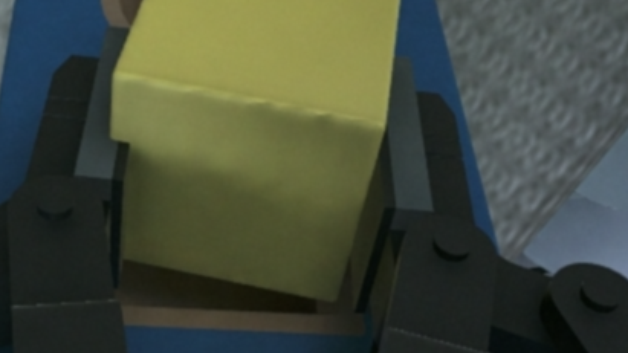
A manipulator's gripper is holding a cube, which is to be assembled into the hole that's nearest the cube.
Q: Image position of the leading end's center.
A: (238, 199)
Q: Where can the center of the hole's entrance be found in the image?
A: (218, 219)
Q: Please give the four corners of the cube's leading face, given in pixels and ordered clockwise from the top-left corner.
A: (155, 109), (357, 149), (336, 305), (103, 257)
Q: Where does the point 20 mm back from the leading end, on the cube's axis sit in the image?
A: (254, 107)
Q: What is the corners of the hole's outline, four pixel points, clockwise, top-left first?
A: (110, 134), (319, 147), (340, 315), (99, 304)
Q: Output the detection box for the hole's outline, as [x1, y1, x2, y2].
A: [99, 134, 340, 315]
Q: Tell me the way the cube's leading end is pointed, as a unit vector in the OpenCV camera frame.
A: [-0.09, 0.69, 0.72]
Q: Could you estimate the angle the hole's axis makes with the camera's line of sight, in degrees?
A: 42°
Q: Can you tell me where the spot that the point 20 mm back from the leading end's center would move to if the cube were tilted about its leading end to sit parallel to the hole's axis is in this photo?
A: (254, 109)
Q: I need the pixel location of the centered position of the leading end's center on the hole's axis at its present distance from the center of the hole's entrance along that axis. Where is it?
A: (219, 209)
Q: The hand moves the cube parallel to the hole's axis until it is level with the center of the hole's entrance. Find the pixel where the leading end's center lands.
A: (237, 210)
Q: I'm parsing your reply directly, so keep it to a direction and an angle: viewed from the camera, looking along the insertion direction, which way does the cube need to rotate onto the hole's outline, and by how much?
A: counterclockwise 12°
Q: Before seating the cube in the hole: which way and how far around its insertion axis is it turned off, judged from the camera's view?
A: clockwise 12°
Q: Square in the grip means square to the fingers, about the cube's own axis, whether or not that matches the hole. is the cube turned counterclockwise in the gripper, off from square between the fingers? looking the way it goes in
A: no
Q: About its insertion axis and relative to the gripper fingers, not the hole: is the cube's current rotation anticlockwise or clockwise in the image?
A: clockwise
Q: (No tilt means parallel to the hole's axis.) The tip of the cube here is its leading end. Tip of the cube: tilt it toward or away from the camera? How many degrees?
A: Away, 2°
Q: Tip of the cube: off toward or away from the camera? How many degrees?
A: Toward, 2°
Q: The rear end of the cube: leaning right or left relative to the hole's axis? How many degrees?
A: 0°
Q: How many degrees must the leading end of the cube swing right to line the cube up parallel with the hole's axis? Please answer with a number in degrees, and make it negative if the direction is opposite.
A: 0
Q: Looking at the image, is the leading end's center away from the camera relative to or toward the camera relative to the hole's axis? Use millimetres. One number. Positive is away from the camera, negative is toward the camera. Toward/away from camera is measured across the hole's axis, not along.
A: 3
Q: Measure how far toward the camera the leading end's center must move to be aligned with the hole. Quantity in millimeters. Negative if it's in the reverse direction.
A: 3
